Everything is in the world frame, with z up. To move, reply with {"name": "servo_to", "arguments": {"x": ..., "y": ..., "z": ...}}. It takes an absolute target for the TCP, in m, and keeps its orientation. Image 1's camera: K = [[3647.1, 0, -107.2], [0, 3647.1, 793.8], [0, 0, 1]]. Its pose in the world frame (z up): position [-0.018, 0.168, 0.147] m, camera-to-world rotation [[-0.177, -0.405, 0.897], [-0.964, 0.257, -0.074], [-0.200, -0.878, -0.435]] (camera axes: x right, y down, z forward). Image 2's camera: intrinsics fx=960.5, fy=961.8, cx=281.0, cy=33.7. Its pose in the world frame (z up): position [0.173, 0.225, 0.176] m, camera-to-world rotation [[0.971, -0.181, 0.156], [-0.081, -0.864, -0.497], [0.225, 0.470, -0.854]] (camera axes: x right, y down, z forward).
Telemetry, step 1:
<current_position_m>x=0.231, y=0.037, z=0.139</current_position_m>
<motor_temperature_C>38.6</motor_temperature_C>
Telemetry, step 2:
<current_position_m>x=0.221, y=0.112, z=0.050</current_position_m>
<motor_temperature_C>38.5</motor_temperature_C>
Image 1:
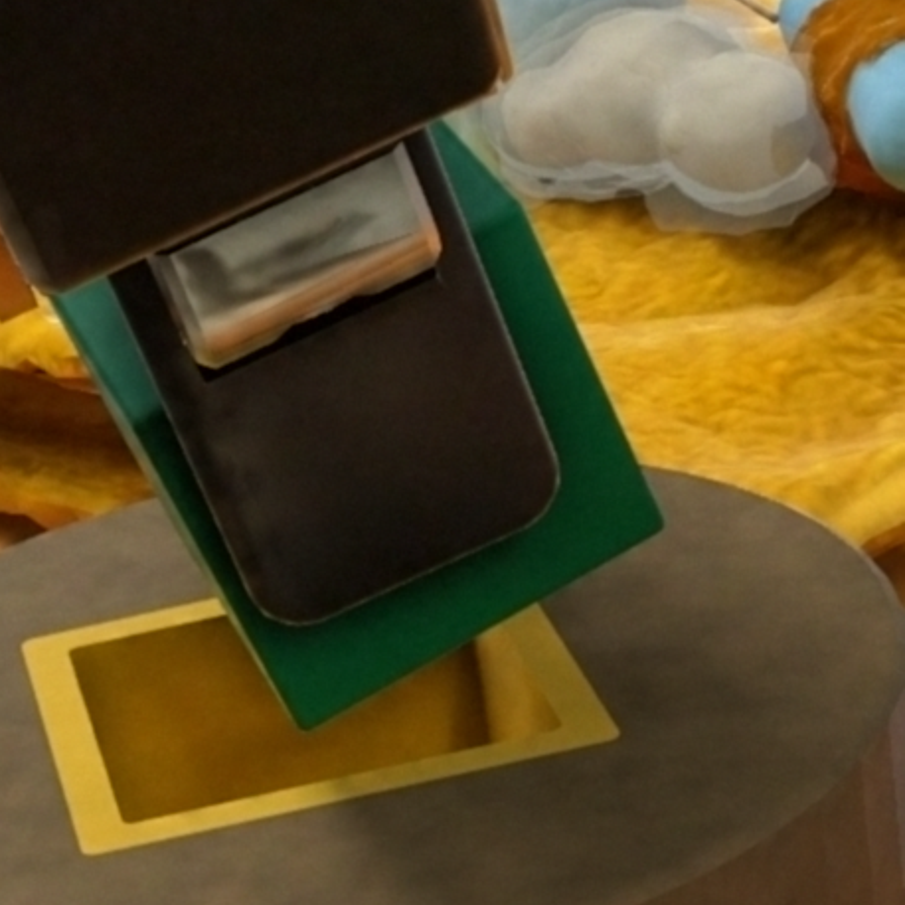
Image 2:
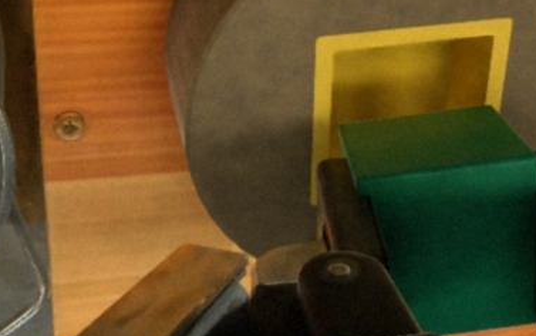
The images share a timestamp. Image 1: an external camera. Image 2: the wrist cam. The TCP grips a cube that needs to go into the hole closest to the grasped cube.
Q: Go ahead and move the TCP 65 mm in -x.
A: {"name": "servo_to", "arguments": {"x": 0.156, "y": 0.112, "z": 0.050}}

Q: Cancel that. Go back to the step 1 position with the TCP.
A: {"name": "servo_to", "arguments": {"x": 0.231, "y": 0.037, "z": 0.139}}

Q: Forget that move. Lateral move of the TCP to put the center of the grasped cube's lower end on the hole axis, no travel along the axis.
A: {"name": "servo_to", "arguments": {"x": 0.222, "y": 0.122, "z": 0.050}}
